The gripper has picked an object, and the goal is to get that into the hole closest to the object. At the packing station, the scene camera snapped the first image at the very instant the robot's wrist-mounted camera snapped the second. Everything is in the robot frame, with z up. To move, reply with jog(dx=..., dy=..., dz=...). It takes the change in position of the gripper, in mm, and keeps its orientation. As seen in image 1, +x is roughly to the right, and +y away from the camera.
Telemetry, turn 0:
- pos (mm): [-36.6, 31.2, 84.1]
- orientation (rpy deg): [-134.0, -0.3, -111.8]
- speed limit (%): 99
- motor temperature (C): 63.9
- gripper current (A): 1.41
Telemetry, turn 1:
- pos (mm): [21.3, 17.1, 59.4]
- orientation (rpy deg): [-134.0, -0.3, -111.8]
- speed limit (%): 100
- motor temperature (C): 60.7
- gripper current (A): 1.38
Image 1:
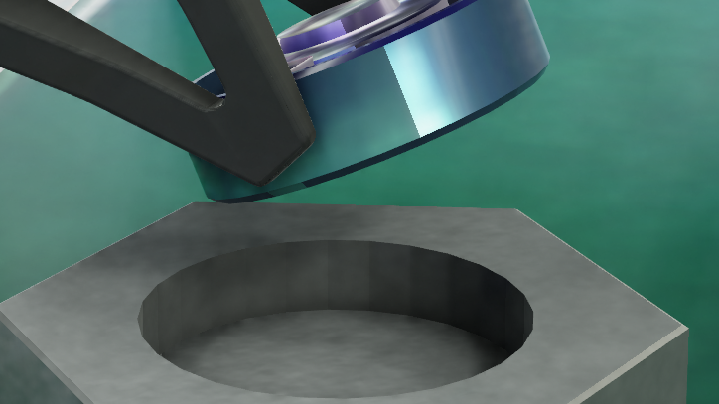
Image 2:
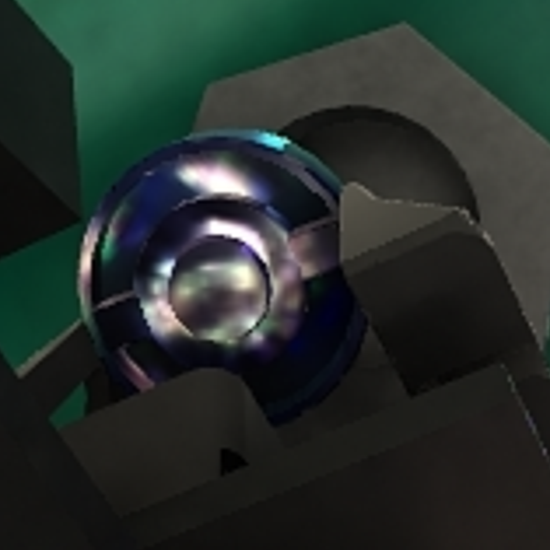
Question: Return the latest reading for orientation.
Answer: [-134.0, -0.3, -111.8]

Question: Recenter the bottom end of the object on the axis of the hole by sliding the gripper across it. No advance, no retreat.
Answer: jog(dx=-6.2, dy=-24.4, dz=0.0)
